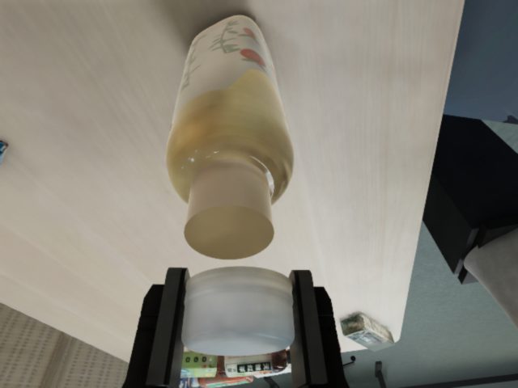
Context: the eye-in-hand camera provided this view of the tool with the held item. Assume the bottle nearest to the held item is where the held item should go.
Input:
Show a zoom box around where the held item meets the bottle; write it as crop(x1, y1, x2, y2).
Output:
crop(100, 130, 340, 370)
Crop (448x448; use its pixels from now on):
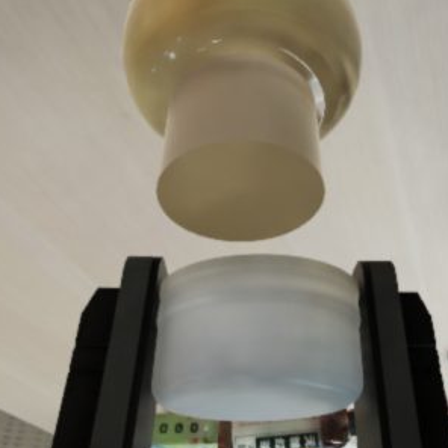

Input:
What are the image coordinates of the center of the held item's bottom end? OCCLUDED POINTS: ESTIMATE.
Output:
[259, 293]

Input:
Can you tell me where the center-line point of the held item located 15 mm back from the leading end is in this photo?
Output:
[258, 370]

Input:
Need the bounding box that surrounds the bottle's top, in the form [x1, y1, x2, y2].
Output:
[156, 139, 325, 242]

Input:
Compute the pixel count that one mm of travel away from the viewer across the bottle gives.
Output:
2.9

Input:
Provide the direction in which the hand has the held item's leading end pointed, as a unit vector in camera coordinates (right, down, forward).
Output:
[-0.03, -0.80, 0.60]

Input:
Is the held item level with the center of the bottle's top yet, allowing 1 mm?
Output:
no

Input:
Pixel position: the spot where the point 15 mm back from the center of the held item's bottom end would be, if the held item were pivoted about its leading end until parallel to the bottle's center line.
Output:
[260, 366]

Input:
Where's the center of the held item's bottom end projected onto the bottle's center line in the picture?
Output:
[240, 260]

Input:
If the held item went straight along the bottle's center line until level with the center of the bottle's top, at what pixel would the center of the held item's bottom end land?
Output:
[259, 231]

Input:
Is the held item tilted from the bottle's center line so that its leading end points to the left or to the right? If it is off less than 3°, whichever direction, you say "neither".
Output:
neither

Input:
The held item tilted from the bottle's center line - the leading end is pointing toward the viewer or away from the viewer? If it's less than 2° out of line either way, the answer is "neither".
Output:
toward

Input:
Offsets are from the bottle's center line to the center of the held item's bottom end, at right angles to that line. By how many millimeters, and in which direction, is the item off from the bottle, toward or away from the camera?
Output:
13.1 mm away from the camera

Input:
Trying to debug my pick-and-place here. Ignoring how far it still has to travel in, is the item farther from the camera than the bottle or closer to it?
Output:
Farther
